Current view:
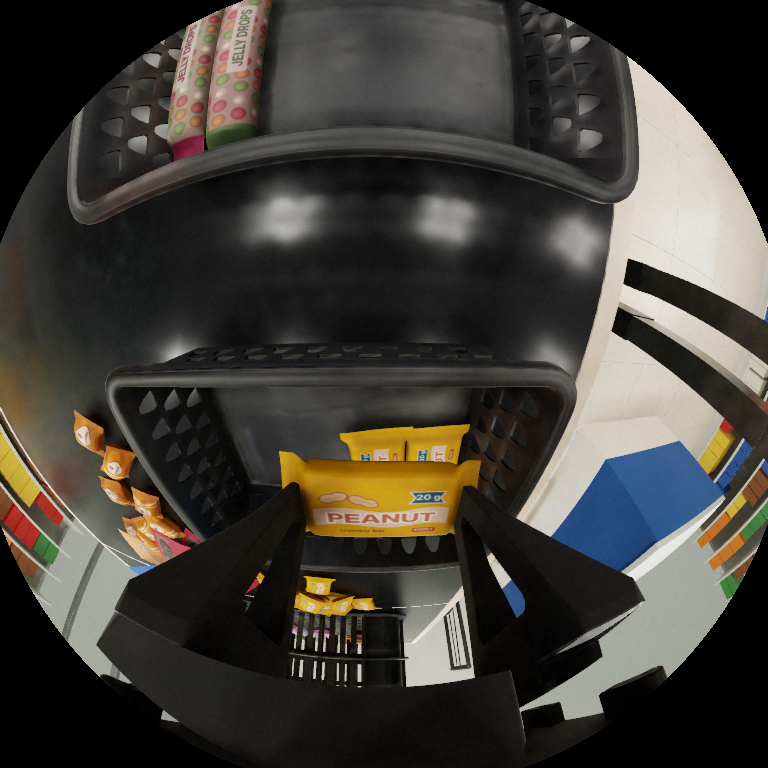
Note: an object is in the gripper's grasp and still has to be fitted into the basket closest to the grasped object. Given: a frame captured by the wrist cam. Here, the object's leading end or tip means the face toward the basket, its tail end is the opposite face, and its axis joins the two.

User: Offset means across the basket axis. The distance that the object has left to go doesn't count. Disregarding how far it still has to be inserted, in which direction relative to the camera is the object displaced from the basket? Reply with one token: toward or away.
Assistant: toward
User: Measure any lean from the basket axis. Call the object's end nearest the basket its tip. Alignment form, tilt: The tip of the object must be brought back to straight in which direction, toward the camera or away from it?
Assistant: The tip must be brought back 10° toward the camera.
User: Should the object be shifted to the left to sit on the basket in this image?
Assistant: Yes
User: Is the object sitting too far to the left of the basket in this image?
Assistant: No
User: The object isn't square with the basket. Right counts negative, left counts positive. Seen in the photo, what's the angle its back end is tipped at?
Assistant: 2°
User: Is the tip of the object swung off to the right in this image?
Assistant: Yes.
